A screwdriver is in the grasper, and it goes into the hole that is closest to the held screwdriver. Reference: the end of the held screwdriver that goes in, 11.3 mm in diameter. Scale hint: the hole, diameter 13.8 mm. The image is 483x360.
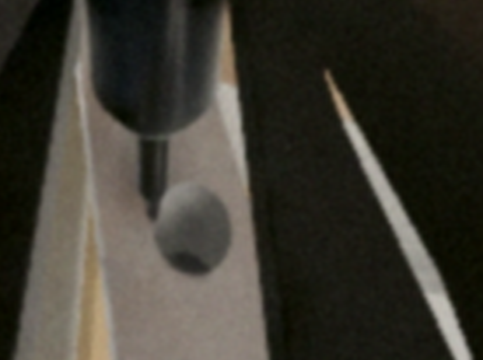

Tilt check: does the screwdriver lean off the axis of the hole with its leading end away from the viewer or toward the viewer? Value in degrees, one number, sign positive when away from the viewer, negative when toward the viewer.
-7

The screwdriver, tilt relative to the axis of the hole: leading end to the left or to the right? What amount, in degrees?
Right, 1°

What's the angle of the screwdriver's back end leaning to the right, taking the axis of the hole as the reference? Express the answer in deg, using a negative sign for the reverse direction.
-1
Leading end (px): (152, 220)
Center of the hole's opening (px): (191, 226)
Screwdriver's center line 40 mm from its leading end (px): (154, 60)
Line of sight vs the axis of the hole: 21°
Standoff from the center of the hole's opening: 2.0 mm
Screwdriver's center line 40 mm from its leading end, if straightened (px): (156, 91)
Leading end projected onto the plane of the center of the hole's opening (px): (152, 225)
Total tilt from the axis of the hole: 7°
